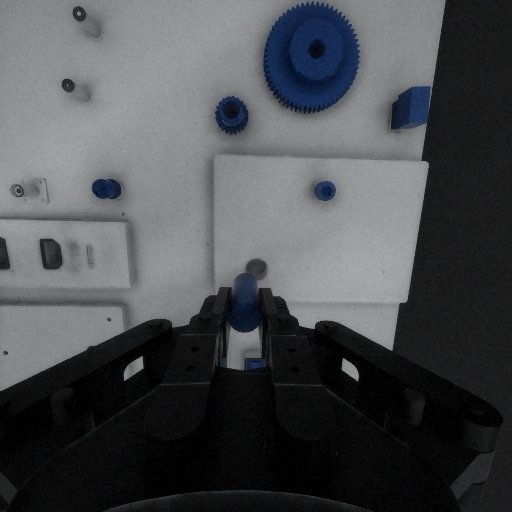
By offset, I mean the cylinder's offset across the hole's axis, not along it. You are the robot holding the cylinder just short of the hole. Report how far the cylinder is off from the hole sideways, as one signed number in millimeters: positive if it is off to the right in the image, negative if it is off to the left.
-8.5 mm
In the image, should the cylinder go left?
No
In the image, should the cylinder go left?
No
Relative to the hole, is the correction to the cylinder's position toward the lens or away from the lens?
Toward the lens
